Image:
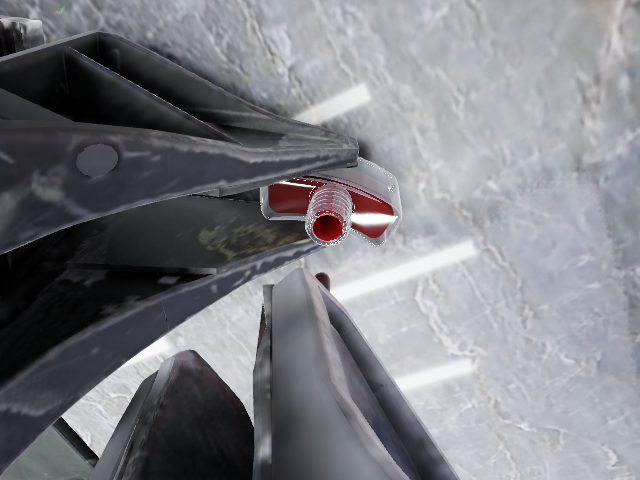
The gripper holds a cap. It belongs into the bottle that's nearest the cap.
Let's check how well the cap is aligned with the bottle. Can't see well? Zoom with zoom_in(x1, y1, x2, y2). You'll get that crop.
zoom_in(250, 180, 370, 300)
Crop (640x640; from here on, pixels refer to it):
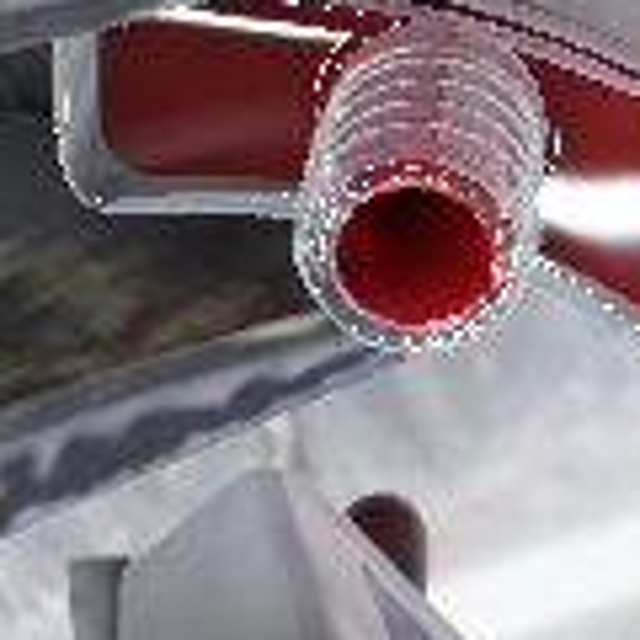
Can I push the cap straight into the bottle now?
Not yet. Tilt the cap's back end 5 degrees left, pivoting on its leading end. Move the cap 1.9 mm toward the camera. Then slide it straight in.
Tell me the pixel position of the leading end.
(381, 524)
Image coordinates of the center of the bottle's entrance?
(413, 257)
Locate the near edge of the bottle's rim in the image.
(423, 187)
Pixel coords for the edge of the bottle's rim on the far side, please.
(404, 325)
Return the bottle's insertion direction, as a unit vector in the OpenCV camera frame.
[0.07, -0.47, 0.88]
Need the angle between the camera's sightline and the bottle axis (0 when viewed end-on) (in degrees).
27
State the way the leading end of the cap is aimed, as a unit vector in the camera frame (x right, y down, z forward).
[-0.02, -0.46, 0.89]
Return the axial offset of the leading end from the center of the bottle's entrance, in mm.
20.5
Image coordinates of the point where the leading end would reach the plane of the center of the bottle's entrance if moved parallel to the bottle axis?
(412, 294)
